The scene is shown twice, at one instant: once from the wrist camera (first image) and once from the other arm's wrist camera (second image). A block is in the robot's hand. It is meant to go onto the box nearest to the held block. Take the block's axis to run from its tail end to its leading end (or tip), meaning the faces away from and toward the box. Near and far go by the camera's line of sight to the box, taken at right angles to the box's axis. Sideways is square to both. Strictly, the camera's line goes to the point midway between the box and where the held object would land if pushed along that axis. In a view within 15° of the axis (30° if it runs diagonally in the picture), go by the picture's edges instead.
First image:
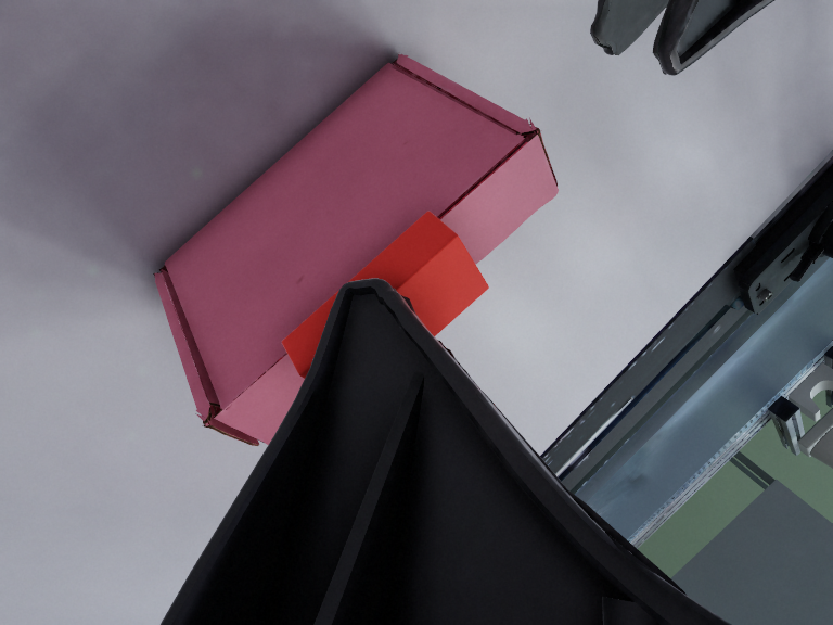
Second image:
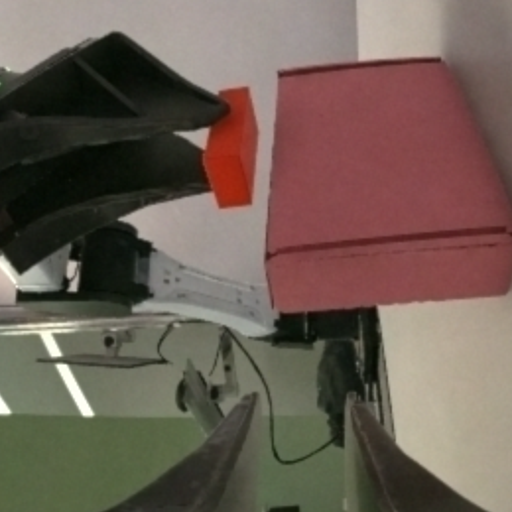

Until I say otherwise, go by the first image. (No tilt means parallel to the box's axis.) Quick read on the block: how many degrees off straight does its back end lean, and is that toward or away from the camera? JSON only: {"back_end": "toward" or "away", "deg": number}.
{"back_end": "away", "deg": 3}

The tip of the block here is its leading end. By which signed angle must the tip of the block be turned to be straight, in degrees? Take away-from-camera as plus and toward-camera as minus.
+3°

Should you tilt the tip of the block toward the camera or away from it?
away

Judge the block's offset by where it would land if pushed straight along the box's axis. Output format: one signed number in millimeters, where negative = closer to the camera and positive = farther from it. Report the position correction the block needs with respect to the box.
12.4

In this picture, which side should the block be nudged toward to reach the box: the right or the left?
It should be nudged toward the right.
